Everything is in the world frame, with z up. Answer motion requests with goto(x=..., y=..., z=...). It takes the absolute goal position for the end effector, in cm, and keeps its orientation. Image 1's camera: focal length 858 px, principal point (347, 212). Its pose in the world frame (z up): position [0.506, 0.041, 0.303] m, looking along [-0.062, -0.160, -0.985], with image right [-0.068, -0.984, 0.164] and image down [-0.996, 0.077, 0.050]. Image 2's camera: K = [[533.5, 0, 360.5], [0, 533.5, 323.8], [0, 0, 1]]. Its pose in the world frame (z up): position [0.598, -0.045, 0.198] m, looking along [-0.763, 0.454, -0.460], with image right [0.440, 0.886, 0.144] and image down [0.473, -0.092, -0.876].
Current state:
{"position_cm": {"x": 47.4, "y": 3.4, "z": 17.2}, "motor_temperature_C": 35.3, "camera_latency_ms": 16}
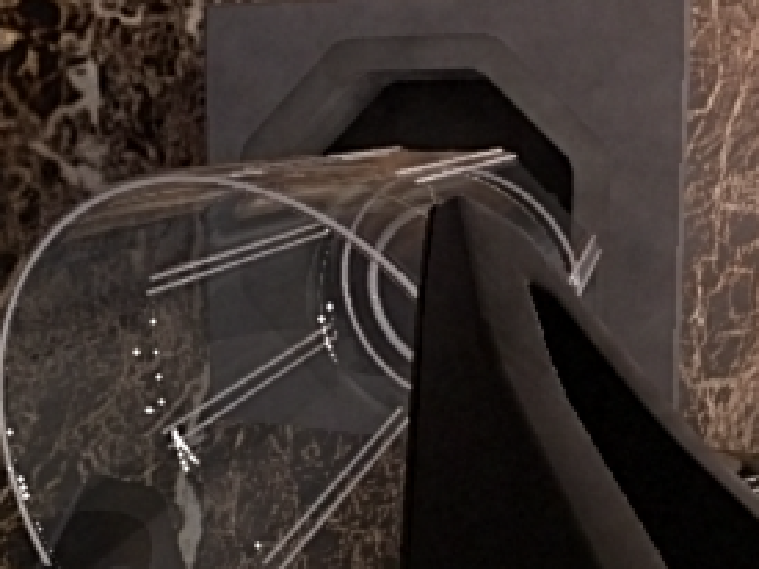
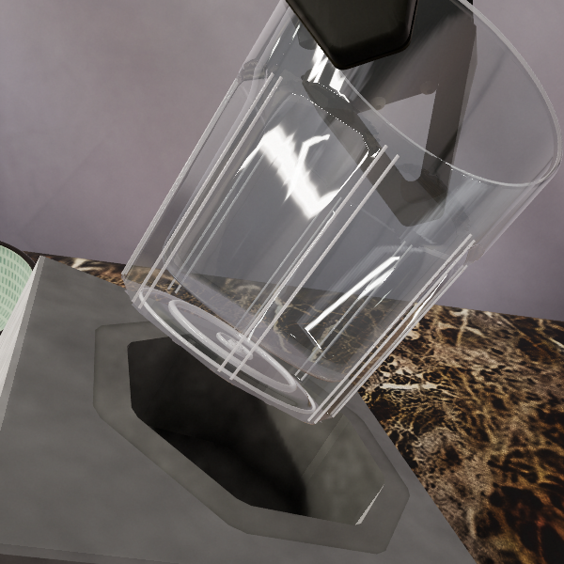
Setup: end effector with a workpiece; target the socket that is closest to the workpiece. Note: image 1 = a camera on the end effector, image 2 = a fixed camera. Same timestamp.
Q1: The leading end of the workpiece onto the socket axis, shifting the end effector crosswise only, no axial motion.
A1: goto(x=48.8, y=4.4, z=16.7)
